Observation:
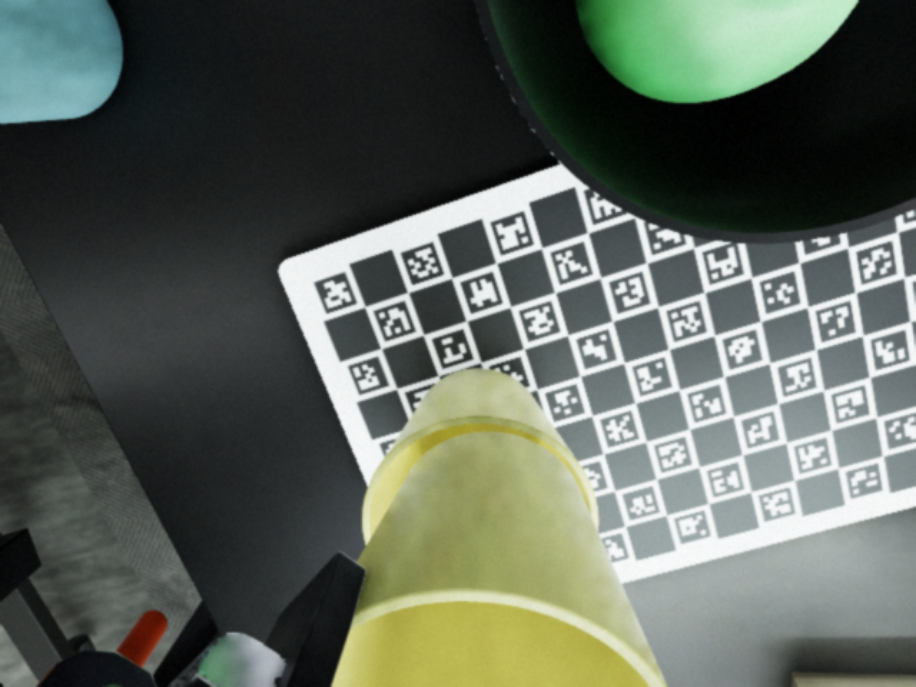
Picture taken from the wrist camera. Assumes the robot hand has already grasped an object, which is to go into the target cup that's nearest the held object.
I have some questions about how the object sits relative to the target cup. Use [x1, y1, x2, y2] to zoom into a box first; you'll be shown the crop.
[250, 237, 700, 687]
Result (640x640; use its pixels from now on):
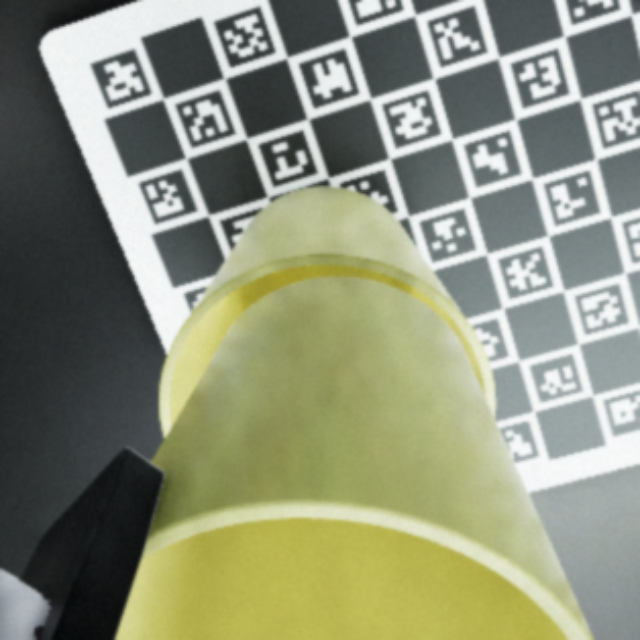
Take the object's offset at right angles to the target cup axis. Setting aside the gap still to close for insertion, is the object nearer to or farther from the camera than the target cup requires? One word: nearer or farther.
nearer
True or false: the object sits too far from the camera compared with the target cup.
False
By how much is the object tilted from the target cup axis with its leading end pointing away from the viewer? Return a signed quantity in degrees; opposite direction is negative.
-2.9
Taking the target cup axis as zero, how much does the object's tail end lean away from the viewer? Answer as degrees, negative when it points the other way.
2.9
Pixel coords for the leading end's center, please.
[341, 389]
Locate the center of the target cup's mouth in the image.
[326, 411]
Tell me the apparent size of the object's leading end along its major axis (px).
258
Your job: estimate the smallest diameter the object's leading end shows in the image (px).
219
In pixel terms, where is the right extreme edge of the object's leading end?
[472, 391]
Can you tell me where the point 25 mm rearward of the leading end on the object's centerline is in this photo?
[337, 464]
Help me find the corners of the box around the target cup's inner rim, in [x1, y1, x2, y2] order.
[170, 265, 483, 542]
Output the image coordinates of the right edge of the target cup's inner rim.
[485, 408]
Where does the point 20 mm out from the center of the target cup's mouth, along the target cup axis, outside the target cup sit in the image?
[327, 465]
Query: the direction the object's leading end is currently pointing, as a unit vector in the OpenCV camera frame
[0.08, -0.32, 0.94]
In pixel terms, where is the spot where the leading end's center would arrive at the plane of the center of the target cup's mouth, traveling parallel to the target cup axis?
[341, 377]
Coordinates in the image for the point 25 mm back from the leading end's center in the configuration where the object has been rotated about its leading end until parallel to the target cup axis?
[345, 458]
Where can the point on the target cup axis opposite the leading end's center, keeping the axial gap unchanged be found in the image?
[326, 423]
